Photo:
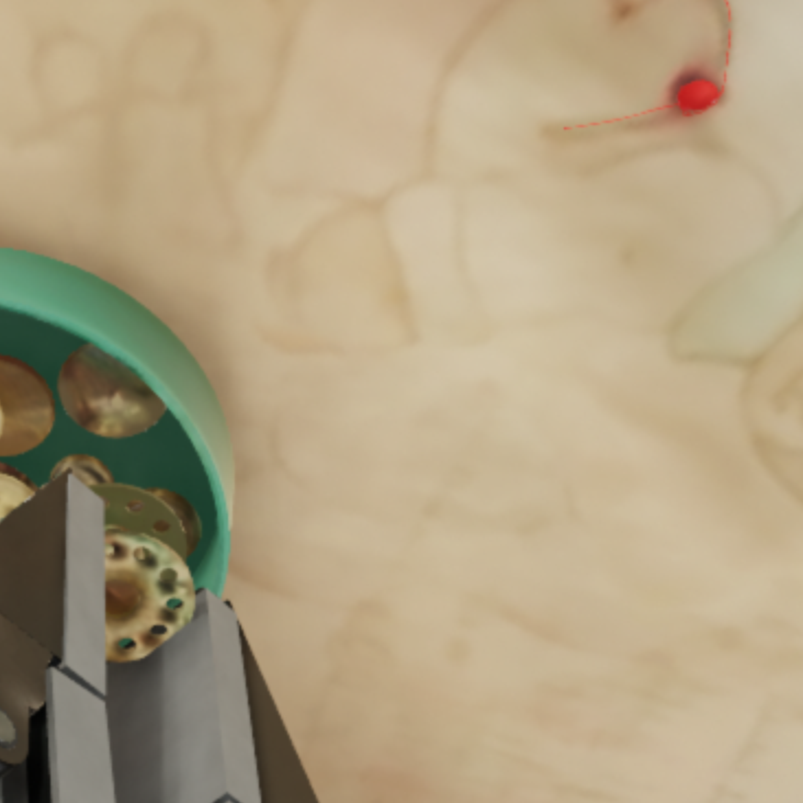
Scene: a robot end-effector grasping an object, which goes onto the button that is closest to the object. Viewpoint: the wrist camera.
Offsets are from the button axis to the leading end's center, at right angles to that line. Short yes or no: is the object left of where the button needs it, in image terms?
No
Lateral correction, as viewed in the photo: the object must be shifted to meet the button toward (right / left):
Left
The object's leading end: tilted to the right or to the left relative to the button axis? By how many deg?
left, 8°
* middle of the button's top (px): (112, 392)
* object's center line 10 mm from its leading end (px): (112, 593)
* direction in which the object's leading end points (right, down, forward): [-0.03, -0.44, 0.90]
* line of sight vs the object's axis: 36°
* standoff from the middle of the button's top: 39.9 mm
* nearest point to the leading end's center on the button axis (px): (76, 542)
